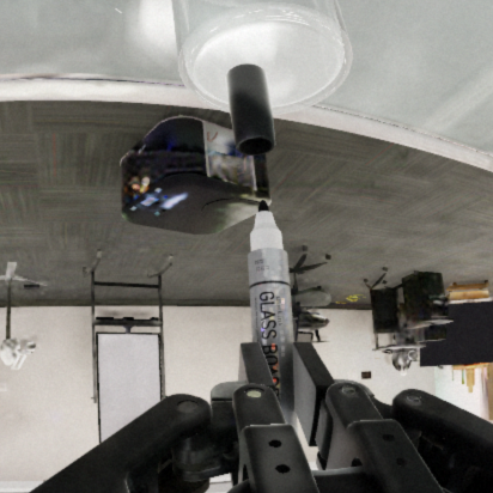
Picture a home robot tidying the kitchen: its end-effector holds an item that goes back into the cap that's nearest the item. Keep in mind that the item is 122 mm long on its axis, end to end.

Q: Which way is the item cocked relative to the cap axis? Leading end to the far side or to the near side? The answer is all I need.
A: far side
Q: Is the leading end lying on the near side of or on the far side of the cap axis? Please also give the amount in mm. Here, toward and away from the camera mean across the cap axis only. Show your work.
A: Leading end at (262, 200), cap at (255, 146)
Gap along the axis ≈ 20.1 mm
Pushed straight in, it lands at (257, 157)
Its miss has a component of 11.5 px to the far side
Scale that way ≈ 1.18 px/mm
Offset = 11.5 / 1.18 = 9.7 mm
So: far side, 9.7 mm
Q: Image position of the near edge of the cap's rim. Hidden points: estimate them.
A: (254, 137)
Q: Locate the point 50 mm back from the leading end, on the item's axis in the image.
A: (271, 319)
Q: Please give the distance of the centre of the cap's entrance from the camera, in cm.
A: 19.5 cm
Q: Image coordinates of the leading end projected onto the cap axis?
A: (261, 190)
